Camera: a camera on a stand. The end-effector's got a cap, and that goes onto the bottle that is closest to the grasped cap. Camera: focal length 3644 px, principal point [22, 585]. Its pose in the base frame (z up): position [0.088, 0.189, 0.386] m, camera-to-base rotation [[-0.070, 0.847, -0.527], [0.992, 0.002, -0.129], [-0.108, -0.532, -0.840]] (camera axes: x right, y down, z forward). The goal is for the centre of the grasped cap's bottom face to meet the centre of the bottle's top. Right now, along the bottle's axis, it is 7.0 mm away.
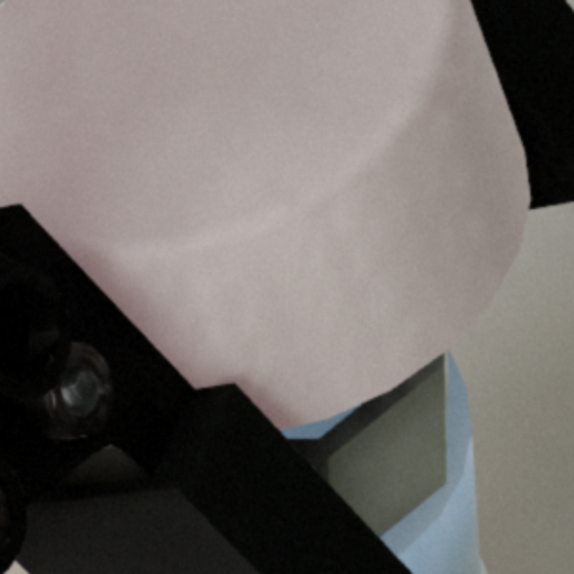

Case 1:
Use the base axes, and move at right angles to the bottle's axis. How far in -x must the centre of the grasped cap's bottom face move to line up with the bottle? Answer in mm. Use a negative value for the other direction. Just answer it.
0.5

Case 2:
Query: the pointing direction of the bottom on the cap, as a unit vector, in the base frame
[0.09, 0.24, -0.97]

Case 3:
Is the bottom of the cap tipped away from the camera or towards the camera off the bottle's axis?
towards

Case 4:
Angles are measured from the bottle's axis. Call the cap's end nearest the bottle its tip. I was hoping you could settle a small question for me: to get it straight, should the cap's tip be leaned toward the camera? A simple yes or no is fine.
No

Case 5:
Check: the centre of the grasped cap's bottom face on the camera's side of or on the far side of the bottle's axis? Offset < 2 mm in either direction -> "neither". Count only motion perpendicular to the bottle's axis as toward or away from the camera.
neither

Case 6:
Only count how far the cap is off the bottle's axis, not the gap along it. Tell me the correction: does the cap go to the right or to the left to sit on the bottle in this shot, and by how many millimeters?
To the left, 1.9 millimeters

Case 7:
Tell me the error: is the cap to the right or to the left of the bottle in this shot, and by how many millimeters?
To the right, 1.9 millimeters

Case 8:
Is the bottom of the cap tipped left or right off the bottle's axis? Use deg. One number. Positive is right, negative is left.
13

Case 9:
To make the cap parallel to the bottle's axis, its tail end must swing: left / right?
right
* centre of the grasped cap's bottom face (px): [280, 237]
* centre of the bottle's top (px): [254, 301]
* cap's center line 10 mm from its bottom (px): [230, 121]
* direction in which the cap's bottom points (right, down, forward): [0.34, 0.59, 0.73]
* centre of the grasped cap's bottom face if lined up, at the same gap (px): [248, 230]
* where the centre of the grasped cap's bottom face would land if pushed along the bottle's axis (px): [286, 308]
